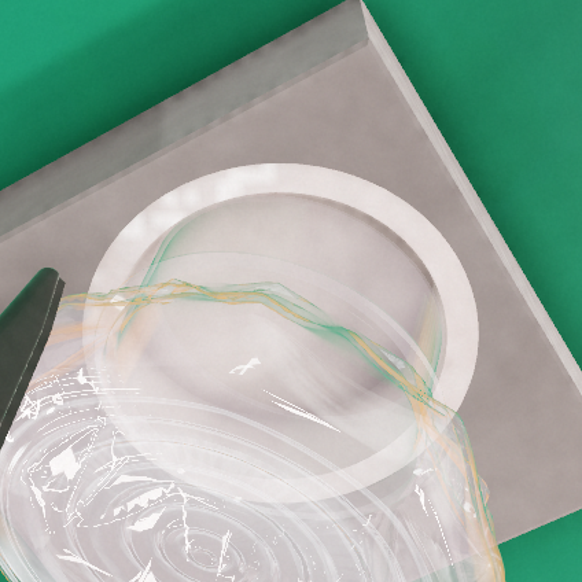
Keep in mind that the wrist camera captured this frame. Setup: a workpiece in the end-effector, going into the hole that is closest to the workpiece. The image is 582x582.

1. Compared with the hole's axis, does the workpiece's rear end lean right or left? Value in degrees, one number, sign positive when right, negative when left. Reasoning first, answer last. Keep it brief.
Leading end at (292, 313)
30 mm back along its center line: (232, 481)
If it were straight, that would be at (300, 446)
The difference has a component of 70.7 px left
At about 8.37 px/mm, that's 70.7 / 8.37 = 8.4 mm
Its rear end leans asin(8.4 / 30) = 16° that way, so its leading end points right
=> -16
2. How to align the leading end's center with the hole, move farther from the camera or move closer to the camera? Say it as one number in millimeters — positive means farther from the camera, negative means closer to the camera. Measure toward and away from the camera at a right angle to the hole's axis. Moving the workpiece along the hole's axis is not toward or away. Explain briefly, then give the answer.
Leading end at (292, 313), hole at (278, 342)
Gap along the axis ≈ 9.5 mm
Pushed straight in, it lands at (290, 279)
Its miss has a component of 62.3 px closer to the camera
Scale that way ≈ 5.96 px/mm
Offset = 62.3 / 5.96 = 10.5 mm
=> +10.5
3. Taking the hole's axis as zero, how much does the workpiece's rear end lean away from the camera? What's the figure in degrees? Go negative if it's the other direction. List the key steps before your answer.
Leading end at (292, 313)
30 mm back along its center line: (232, 481)
If it were straight, that would be at (300, 446)
The difference has a component of 43.0 px farther from the camera
At about 6.92 px/mm, that's 43.0 / 6.92 = 6.2 mm
Its rear end leans asin(6.2 / 30) = 12° that way, so its leading end points closer to the camera
=> +12
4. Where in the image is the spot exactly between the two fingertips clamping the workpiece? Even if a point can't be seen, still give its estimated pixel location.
(249, 473)
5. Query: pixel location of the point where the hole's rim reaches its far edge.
(285, 479)
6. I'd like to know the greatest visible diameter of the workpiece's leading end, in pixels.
306
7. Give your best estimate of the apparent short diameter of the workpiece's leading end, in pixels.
212
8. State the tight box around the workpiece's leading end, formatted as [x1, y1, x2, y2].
[149, 194, 444, 421]
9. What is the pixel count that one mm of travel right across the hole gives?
6.8
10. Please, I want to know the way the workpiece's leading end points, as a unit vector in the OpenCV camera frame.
[0.32, -0.56, 0.77]
